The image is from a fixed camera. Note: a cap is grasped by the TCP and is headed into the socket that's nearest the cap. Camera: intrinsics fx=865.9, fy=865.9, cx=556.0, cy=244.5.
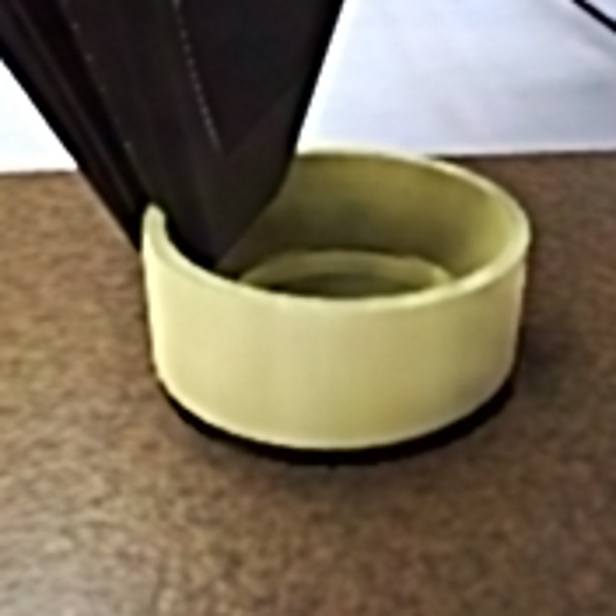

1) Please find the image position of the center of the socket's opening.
x=350, y=341

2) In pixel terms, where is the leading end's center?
x=343, y=343

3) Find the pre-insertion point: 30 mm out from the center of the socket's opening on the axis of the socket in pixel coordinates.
x=351, y=24

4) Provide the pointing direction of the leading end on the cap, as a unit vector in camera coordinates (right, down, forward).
[-0.12, 0.89, 0.44]

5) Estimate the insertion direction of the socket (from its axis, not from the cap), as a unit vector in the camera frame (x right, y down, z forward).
[-0.12, 0.87, 0.48]

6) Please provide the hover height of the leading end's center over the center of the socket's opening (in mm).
1.3

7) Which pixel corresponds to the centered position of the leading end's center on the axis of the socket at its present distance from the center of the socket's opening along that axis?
x=350, y=330

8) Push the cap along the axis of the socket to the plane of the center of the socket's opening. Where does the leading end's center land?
x=344, y=355

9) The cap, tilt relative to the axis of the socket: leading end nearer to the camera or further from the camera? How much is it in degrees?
2° nearer

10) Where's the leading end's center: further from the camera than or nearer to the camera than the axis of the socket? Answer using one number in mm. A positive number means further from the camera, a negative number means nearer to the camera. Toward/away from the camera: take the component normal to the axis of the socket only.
-2.1

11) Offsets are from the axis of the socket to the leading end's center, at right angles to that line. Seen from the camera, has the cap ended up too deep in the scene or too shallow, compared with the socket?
Too shallow
